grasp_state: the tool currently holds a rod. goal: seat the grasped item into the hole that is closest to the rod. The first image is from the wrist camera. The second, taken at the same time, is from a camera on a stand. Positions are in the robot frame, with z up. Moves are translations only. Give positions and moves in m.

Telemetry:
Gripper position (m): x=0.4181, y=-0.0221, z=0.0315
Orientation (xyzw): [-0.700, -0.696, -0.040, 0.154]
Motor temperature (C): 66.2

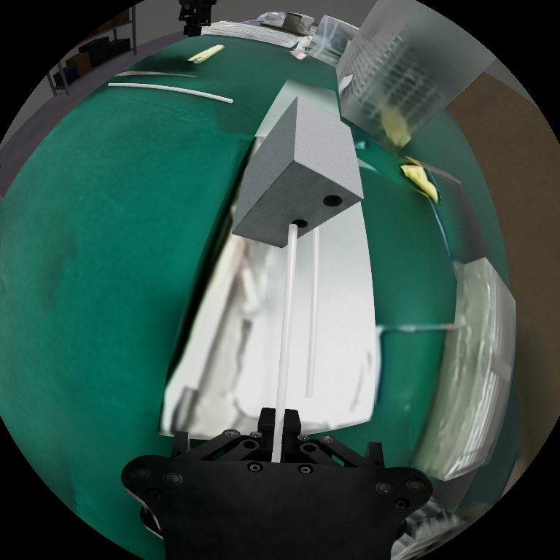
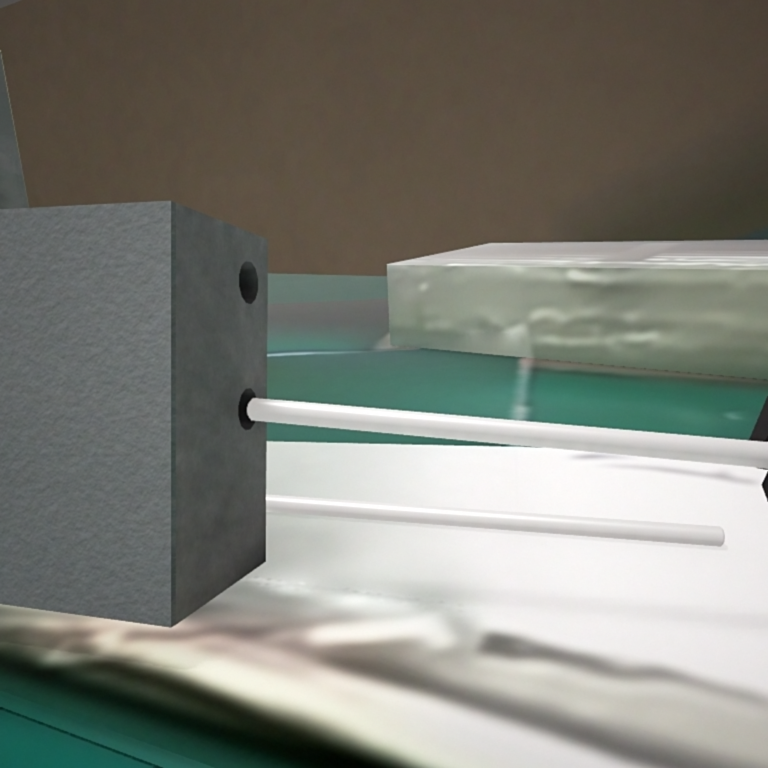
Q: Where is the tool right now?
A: x=0.4181, y=-0.0221, z=0.0315
